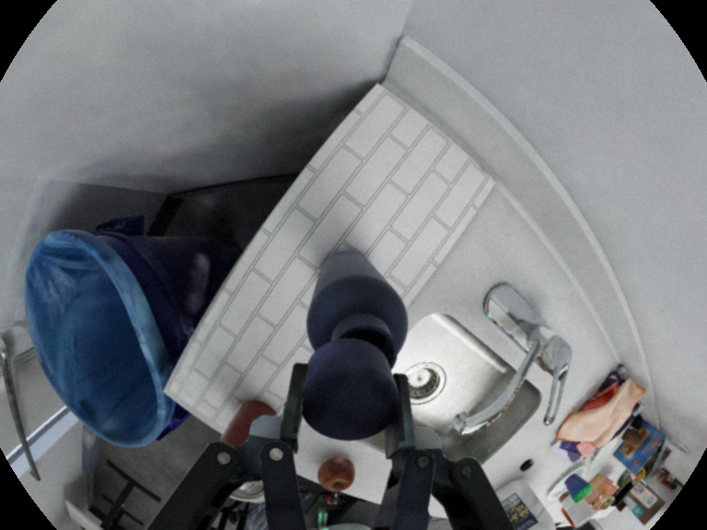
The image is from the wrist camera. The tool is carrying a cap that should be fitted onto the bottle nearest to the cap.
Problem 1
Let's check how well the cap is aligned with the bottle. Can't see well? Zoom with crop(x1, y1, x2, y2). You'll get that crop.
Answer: crop(250, 250, 430, 430)
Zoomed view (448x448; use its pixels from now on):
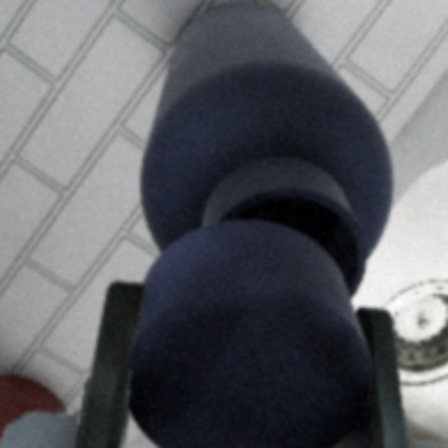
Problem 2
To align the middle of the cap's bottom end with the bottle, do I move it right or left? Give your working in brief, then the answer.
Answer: Leading end at (243, 310), bottle at (285, 265)
Gap along the axis ≈ 13.3 mm
Pushed straight on, it lands at (240, 279)
Its miss has a component of 47.0 px left
Scale that way ≈ 4.57 px/mm
Offset = 47.0 / 4.57 = 10.3 mm
Answer: right
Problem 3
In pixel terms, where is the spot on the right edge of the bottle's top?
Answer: (367, 250)
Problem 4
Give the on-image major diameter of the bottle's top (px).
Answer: 166 px
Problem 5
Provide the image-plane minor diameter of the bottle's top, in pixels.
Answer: 143 px
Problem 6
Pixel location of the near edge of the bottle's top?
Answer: (274, 189)
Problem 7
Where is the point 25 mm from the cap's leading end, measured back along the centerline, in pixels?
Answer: (248, 386)
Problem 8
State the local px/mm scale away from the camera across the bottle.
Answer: 3.9
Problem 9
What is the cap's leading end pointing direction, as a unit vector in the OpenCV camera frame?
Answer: [-0.05, -0.17, 0.98]
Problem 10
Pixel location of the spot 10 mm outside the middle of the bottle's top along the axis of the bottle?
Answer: (291, 287)
